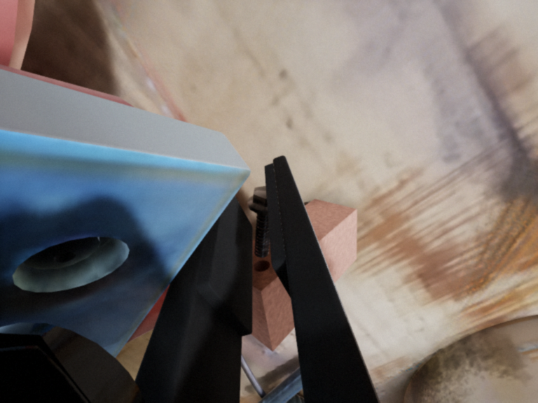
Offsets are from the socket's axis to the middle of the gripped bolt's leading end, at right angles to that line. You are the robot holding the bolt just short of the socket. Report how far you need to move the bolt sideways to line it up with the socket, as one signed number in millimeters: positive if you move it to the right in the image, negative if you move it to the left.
-0.7 mm
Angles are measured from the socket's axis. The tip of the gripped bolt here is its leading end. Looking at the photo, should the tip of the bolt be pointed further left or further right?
It should be pointed further right.
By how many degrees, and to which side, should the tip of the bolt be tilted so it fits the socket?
11.3° to the right
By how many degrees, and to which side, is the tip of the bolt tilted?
11.3° to the left
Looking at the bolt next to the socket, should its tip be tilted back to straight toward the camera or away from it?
Its tip should be tilted back toward the camera.
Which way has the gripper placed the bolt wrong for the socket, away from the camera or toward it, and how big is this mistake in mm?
Away from the camera, 4.2 mm.
